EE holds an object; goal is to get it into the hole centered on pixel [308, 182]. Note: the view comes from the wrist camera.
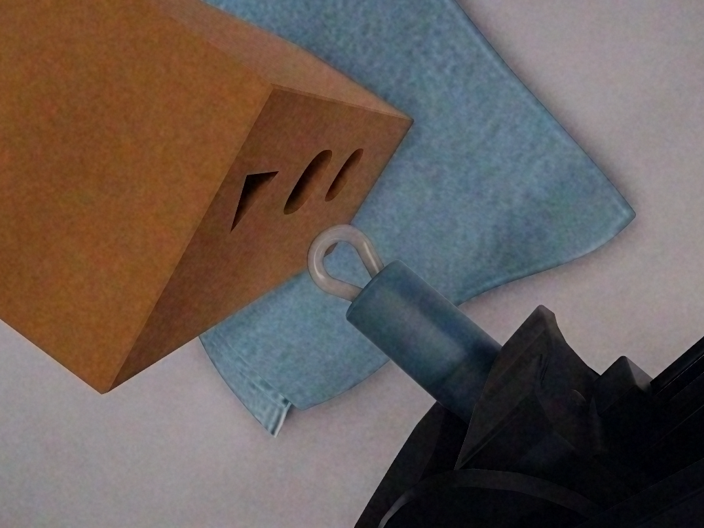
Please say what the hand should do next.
Tilt the object's rear end 6° up in the image, pivoting on its leading end. Shift the object 8 mm up in the image and 19 mm farther from the camera. Then slide it straight in.
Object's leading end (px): (314, 237)
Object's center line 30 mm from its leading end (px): (446, 351)
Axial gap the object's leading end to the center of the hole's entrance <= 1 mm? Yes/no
No
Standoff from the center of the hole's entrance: 11 mm
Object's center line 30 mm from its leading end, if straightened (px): (458, 336)
